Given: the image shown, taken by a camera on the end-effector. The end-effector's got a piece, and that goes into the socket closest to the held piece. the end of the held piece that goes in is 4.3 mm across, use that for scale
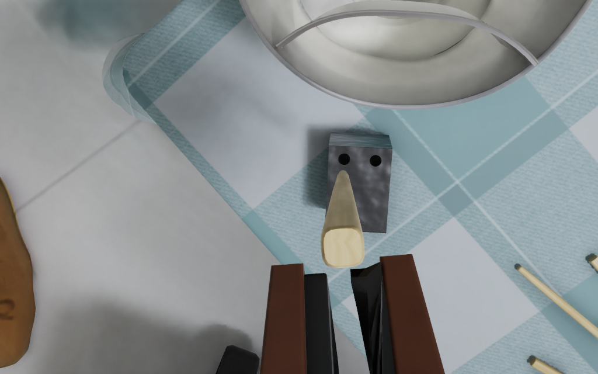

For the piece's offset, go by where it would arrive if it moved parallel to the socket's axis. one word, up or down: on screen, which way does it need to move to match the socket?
down
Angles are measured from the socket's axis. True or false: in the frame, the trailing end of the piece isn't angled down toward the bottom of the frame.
True
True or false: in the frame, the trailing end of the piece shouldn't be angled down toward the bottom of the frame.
False
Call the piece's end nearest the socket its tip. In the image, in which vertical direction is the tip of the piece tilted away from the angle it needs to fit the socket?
Down
